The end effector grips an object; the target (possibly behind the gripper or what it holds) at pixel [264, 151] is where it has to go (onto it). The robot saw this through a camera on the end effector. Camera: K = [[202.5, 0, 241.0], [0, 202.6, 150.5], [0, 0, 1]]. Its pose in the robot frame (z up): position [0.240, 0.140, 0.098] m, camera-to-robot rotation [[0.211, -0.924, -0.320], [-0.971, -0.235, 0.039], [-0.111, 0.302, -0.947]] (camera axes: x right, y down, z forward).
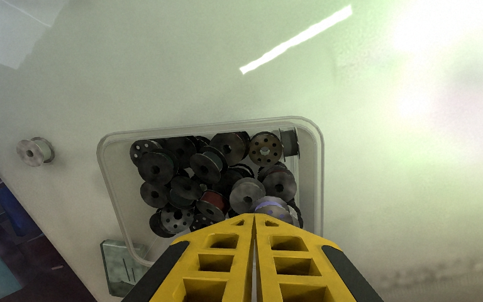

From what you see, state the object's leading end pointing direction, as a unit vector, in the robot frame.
[-0.03, 0.06, -1.00]
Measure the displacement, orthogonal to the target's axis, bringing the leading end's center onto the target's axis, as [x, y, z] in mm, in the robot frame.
[23.5, 8.4, 0.0]
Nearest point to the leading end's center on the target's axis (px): [264, 169]
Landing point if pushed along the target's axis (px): [268, 187]
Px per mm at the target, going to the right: 1.6
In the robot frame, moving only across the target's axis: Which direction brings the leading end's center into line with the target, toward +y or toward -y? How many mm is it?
+y, 8 mm
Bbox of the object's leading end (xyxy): [249, 196, 289, 231]
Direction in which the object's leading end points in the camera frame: [0.04, -0.29, 0.96]
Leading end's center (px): [269, 214]
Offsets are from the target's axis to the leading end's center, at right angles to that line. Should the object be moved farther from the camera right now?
No
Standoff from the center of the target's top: 29 mm
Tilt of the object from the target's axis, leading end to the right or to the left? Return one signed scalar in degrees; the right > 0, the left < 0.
-4.0
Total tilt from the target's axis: 4.1°
